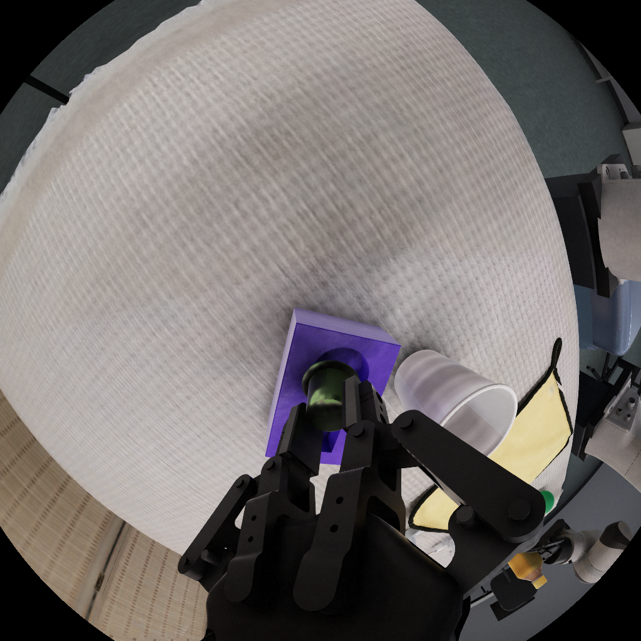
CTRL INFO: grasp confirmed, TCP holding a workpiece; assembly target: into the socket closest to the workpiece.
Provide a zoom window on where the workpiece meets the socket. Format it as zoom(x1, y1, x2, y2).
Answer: zoom(230, 310, 400, 480)
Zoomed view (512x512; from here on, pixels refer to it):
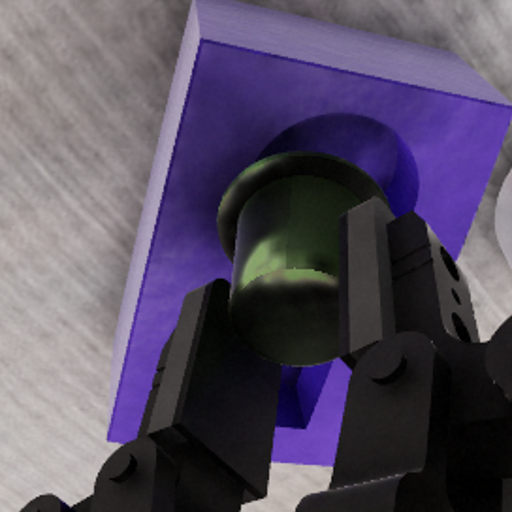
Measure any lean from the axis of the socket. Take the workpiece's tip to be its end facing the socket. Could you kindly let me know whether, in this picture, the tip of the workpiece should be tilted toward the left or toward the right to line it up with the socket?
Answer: The tip should be tilted toward the left.
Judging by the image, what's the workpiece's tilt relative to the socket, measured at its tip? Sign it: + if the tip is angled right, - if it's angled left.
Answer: 12.5°
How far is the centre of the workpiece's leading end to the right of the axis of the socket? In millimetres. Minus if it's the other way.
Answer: -7.4
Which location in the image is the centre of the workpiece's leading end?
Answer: (304, 225)
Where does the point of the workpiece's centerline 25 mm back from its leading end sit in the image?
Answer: (299, 308)
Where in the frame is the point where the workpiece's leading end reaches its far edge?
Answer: (330, 288)
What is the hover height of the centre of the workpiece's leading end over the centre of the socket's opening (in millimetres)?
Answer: 8.2 mm
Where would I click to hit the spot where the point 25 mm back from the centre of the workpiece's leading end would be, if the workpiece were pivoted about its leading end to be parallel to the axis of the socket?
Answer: (328, 296)
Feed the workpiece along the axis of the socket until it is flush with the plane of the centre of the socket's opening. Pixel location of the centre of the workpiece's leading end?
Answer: (298, 205)
